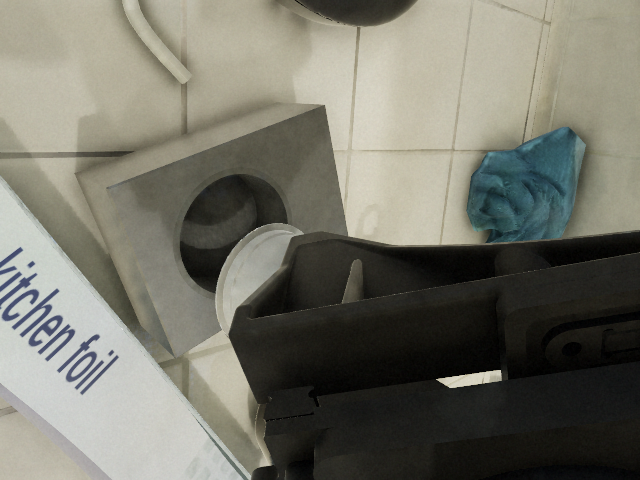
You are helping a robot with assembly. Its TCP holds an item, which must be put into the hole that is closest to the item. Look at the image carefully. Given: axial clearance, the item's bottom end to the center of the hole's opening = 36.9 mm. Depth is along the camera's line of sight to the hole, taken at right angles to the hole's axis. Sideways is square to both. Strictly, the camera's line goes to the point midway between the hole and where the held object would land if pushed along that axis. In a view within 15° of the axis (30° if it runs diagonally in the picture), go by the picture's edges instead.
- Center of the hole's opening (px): x=238, y=235
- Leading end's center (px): x=270, y=287
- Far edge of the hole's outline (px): x=280, y=257
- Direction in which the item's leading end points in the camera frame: [-0.70, -0.18, 0.69]
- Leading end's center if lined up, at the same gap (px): x=286, y=256
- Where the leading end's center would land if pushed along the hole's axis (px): x=223, y=262

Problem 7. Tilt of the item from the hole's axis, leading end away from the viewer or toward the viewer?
Toward

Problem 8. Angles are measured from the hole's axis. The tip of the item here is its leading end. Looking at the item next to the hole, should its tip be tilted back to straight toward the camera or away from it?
Its tip should be tilted back away from the camera.

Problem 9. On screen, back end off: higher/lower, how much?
Higher, 4°
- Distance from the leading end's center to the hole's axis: 13.5 mm
